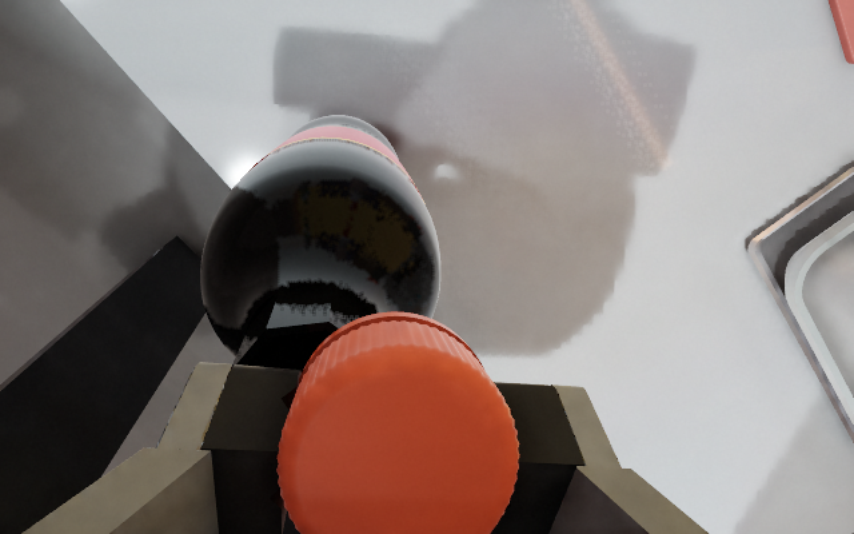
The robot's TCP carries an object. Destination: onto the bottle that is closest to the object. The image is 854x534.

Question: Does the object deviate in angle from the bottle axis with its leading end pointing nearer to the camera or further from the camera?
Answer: further

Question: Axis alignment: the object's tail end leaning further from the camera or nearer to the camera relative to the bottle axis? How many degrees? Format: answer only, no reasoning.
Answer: nearer, 14 degrees

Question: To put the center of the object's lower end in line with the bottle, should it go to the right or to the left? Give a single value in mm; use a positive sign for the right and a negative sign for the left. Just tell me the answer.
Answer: -13.4

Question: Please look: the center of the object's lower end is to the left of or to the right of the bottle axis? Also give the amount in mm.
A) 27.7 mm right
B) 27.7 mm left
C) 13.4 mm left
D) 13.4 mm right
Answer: D

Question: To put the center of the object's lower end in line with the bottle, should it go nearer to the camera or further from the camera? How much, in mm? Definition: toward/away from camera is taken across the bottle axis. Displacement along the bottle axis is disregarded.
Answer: nearer, 0.1 mm
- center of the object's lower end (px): (393, 406)
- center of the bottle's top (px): (308, 390)
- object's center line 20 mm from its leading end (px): (401, 464)
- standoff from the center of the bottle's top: 5.0 mm
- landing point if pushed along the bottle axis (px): (391, 389)
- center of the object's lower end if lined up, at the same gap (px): (306, 408)
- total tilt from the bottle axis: 15 degrees
